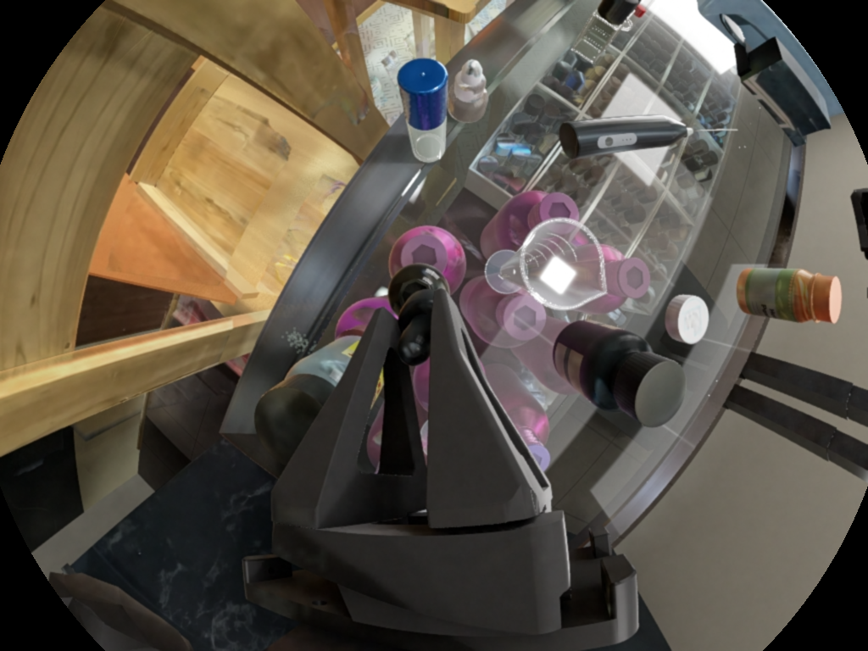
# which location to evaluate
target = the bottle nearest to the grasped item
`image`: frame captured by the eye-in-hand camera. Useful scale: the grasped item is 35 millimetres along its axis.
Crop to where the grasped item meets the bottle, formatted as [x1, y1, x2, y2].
[370, 270, 500, 400]
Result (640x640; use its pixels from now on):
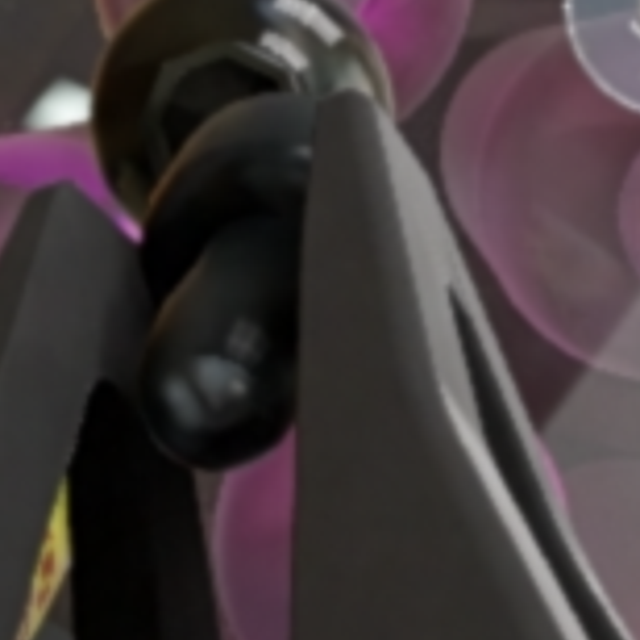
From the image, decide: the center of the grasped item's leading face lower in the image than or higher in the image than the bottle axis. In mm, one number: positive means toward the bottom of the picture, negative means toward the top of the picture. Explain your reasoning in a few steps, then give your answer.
Leading end at (297, 210), bottle at (222, 127)
Gap along the axis ≈ 22.4 mm
Pushed straight on, it lands at (304, 188)
Its miss has a component of 60.6 px toward the bottom of the picture
Scale that way ≈ 10.13 px/mm
Offset = 60.6 / 10.13 = 6.0 mm
Final answer: 6.0
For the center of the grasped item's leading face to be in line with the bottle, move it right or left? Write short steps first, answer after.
Leading end at (297, 210), bottle at (222, 127)
Gap along the axis ≈ 22.4 mm
Pushed straight on, it lands at (304, 188)
Its miss has a component of 82.0 px right
Scale that way ≈ 10.07 px/mm
Offset = 82.0 / 10.07 = 8.1 mm
Final answer: Left
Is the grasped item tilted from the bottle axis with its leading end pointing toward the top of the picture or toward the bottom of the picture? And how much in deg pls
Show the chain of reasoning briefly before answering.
Leading end at (297, 210)
30 mm back along its center line: (218, 390)
If it were straight, that would be at (284, 253)
The difference has a component of 141.4 px toward the bottom of the picture
At about 14.79 px/mm, that's 141.4 / 14.79 = 9.6 mm
Its tail end leans asin(9.6 / 30) = 19° that way, so its leading end points toward the top of the picture
Final answer: Up, 19 deg
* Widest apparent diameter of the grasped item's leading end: 258 px
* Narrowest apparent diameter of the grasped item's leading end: 231 px
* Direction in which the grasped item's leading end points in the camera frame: [0.17, -0.44, 0.88]
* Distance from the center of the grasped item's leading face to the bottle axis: 10.1 mm
